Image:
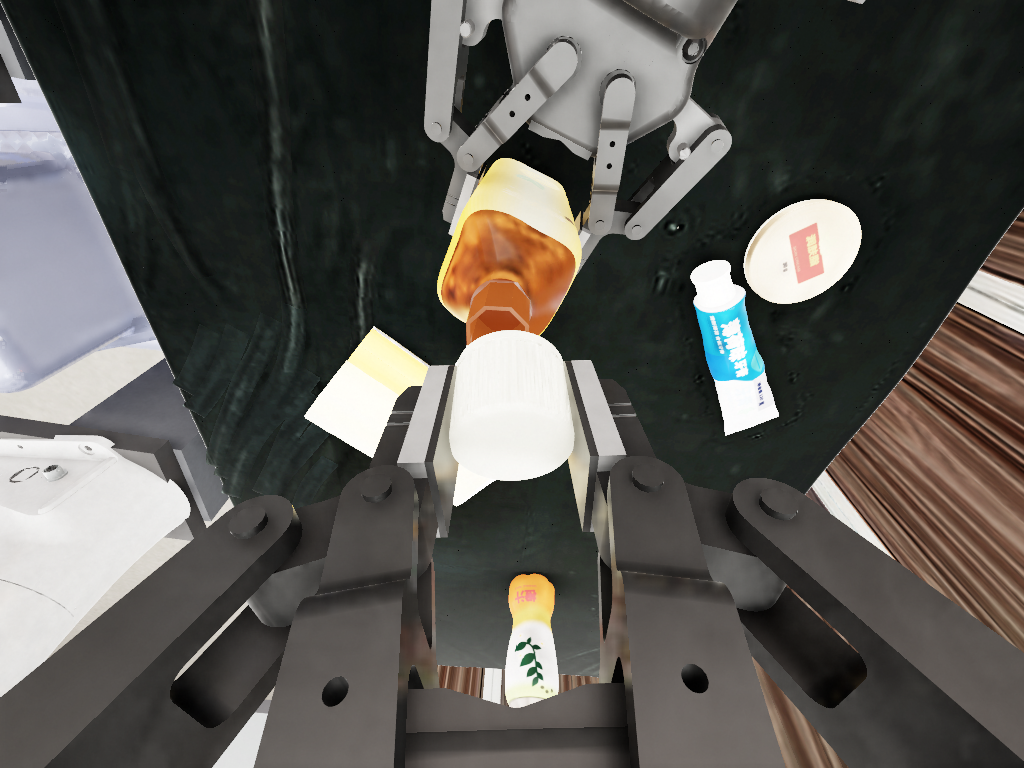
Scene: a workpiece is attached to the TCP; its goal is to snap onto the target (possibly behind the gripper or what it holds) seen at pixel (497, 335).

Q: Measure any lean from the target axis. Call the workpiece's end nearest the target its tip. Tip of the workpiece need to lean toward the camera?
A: No
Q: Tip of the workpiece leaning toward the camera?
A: Yes
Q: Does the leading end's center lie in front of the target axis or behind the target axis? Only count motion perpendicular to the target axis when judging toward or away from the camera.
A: in front
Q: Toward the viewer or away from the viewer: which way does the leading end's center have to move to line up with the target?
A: away
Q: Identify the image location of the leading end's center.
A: [510, 372]
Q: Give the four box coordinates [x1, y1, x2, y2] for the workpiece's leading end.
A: [456, 329, 564, 408]
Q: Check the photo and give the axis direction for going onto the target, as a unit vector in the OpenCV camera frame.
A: [0.04, -0.57, 0.82]
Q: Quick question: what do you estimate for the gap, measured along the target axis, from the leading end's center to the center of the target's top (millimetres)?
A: 33.7
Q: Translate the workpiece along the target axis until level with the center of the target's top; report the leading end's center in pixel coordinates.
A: [515, 318]
